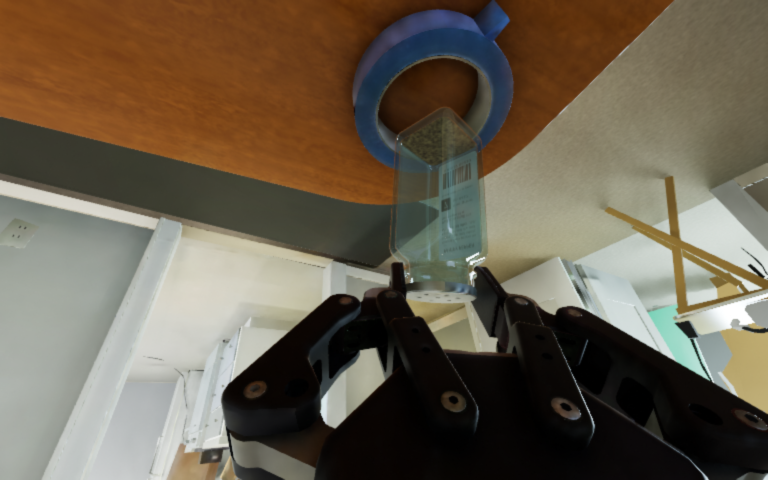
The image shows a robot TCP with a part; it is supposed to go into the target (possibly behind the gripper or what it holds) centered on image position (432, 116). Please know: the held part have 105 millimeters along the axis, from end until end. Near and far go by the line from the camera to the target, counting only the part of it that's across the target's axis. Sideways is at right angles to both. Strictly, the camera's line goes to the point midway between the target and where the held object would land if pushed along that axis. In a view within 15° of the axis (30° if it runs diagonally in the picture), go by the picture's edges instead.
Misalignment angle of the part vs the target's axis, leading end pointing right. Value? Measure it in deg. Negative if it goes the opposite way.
+13.0
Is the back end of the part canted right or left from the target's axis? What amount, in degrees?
left, 13.0 deg
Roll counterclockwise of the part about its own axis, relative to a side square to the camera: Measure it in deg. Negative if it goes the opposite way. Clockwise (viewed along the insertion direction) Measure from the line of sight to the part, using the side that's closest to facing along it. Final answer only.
+35.9
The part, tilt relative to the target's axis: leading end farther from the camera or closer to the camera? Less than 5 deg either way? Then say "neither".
closer
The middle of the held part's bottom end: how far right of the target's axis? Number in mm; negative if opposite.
-0.3
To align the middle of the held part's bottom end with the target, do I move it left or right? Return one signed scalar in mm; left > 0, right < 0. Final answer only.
-0.3
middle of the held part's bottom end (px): (438, 136)
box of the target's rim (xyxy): [377, 57, 489, 159]
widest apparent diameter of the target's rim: 117 px
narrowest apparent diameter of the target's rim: 94 px
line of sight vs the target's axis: 35.4 deg
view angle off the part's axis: 50.6 deg
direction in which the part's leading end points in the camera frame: [0.07, -0.94, 0.34]
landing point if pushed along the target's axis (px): (432, 117)
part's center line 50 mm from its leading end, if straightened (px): (454, 192)
